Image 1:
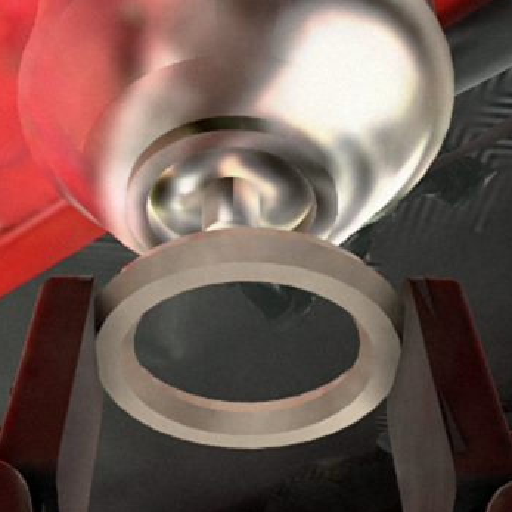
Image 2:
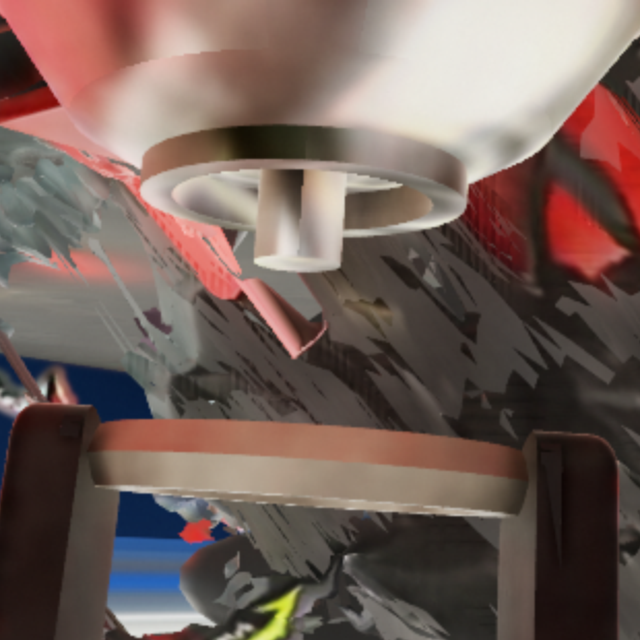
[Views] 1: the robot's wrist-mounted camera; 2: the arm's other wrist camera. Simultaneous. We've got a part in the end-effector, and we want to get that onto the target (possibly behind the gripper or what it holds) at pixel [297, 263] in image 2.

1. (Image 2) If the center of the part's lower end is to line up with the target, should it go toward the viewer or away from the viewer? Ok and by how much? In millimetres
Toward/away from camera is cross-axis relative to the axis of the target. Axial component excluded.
0 mm
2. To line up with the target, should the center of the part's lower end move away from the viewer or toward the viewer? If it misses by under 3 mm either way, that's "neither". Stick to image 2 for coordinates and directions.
neither
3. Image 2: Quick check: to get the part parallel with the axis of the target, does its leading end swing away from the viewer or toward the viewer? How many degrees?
1.1° toward
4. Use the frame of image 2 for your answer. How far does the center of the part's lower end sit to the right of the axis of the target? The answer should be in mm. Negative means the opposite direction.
2
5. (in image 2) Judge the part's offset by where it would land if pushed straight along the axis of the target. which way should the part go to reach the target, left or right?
left
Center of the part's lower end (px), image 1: [245, 331]
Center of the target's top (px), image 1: [230, 240]
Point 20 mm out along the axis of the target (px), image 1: [229, 355]
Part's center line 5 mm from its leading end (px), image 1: [245, 362]
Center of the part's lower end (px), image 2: [307, 441]
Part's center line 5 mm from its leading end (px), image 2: [304, 495]
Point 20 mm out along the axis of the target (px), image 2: [283, 479]
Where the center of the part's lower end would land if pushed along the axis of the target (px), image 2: [319, 263]
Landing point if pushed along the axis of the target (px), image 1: [245, 238]
